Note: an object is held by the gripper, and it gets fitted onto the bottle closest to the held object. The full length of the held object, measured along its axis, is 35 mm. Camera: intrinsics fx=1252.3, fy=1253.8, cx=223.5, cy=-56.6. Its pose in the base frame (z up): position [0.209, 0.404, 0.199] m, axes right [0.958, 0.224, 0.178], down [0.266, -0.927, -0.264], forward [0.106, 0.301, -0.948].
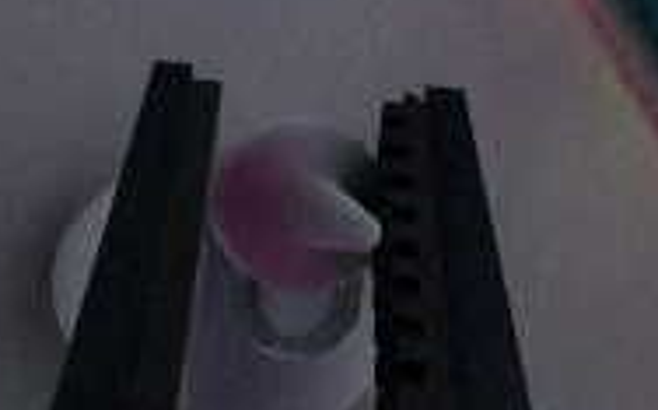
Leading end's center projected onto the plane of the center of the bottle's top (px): (280, 201)

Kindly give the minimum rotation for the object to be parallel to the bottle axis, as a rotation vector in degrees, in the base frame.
[-9, 3, 0]
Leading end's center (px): (287, 199)

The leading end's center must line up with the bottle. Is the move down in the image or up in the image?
Down

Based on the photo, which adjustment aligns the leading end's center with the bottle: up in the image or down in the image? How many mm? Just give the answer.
Down, 9 mm

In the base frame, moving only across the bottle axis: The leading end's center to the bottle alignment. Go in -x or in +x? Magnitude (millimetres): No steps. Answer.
+x, 4 mm

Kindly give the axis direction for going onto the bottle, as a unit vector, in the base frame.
[0.00, 0.00, -1.00]

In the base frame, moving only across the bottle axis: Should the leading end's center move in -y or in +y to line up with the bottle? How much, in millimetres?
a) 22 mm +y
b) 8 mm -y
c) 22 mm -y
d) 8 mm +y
b

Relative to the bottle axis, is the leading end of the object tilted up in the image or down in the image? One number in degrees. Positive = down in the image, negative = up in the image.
-8
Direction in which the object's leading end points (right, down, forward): [-0.10, 0.14, 0.99]
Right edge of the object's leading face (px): (368, 201)

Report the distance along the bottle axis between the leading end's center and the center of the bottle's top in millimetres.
Unclear from nearly end-on: roughly 0 to 6 mm. A side view would help.
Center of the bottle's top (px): (304, 290)

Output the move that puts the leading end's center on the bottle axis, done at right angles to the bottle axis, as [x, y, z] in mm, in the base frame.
[4.4, -8.1, 0.0]
